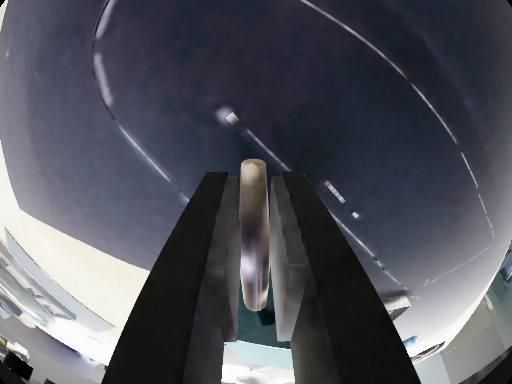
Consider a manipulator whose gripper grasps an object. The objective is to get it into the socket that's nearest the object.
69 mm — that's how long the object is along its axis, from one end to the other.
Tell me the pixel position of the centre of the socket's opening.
(266, 314)
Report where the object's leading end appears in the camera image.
(255, 301)
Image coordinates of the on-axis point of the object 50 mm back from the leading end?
(254, 220)
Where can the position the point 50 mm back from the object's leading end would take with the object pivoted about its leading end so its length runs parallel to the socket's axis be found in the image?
(227, 224)
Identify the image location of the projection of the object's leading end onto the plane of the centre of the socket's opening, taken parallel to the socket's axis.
(259, 311)
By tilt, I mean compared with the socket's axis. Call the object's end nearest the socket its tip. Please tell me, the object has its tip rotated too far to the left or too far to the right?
Too far to the left.
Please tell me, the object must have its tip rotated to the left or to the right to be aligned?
To the right.
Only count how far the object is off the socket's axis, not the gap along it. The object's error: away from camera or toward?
Away from the camera.
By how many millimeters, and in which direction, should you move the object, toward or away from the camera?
2.8 mm toward the camera
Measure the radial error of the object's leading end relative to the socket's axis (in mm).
4.1 mm
